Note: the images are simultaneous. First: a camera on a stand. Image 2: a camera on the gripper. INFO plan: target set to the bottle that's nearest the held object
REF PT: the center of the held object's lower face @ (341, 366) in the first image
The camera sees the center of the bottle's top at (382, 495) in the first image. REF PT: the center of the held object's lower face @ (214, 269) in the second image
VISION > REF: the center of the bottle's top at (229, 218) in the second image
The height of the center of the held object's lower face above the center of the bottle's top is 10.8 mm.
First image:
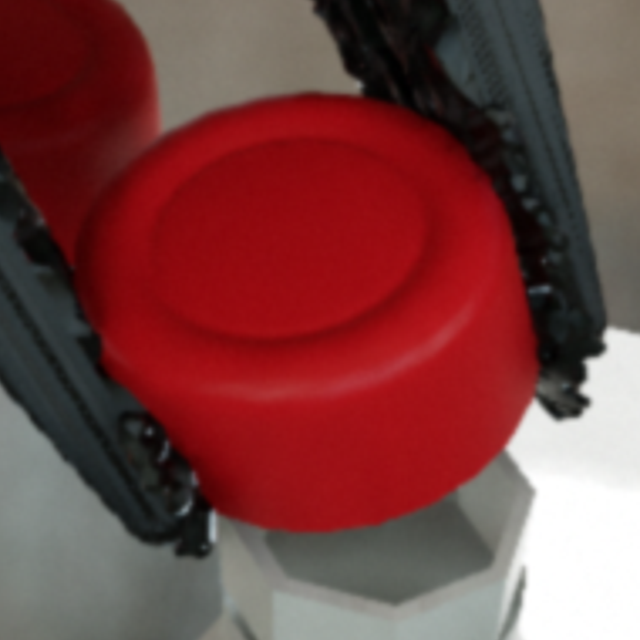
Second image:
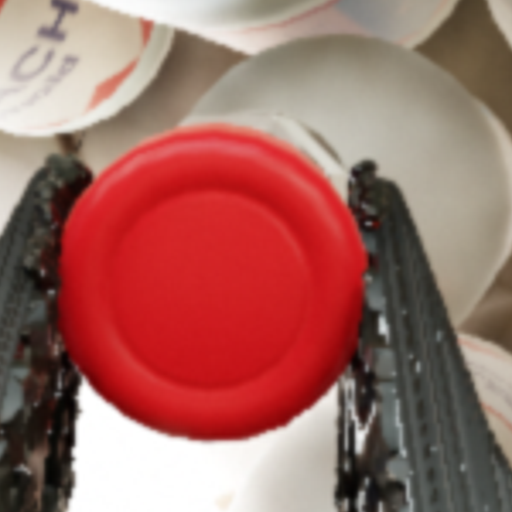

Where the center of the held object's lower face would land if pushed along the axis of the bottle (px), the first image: (338, 458)
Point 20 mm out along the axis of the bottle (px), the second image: (173, 225)
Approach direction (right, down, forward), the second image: [0.25, -0.02, 0.97]
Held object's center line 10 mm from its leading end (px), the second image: (211, 284)
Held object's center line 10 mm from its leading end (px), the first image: (305, 275)
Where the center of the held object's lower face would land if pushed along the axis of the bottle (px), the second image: (241, 261)

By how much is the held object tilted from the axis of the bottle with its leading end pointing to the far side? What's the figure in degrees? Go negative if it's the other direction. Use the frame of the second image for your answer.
13

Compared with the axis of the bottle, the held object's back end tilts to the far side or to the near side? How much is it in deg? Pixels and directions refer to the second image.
13° to the near side
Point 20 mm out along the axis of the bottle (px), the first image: (394, 317)

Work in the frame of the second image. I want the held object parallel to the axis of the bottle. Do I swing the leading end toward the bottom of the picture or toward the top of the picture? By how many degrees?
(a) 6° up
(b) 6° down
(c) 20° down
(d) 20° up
b

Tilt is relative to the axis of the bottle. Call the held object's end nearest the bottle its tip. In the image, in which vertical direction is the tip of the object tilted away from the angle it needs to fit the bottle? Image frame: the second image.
Up
